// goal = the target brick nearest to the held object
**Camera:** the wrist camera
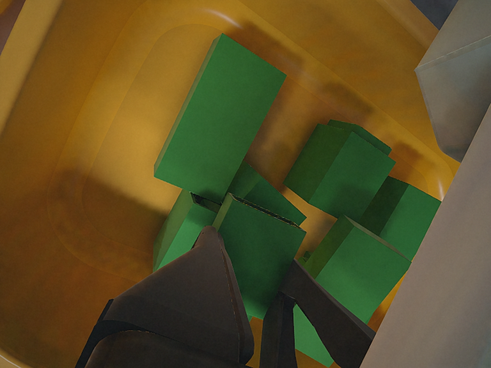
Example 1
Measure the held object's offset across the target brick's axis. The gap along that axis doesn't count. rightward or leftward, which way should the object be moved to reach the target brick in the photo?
leftward
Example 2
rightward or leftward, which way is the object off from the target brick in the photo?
rightward
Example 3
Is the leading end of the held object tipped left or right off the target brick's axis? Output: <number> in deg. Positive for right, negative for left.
2
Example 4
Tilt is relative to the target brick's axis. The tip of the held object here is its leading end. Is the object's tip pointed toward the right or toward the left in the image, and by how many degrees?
Toward the right, 2°
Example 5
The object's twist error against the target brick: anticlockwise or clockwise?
The twist error is anticlockwise.
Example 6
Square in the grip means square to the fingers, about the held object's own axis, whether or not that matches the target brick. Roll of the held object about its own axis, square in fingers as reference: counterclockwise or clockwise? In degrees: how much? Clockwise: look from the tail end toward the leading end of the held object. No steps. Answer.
counterclockwise, 1°
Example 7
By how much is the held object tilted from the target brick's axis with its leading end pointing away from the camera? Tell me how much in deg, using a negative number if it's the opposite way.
11
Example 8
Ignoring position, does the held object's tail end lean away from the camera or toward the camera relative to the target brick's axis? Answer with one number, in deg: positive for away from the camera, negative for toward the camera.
-11
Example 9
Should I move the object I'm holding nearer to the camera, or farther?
I should move it farther.
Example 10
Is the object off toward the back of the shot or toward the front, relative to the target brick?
Toward the front
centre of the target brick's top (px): (205, 253)
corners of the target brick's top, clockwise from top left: (193, 202), (256, 229), (216, 297), (151, 278)
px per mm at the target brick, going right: 2.3
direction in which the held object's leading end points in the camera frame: [-0.18, -0.14, 0.97]
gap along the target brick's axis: 9.2 mm
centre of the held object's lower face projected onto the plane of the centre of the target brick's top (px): (236, 237)
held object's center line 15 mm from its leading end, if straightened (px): (252, 267)
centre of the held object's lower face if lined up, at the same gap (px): (208, 264)
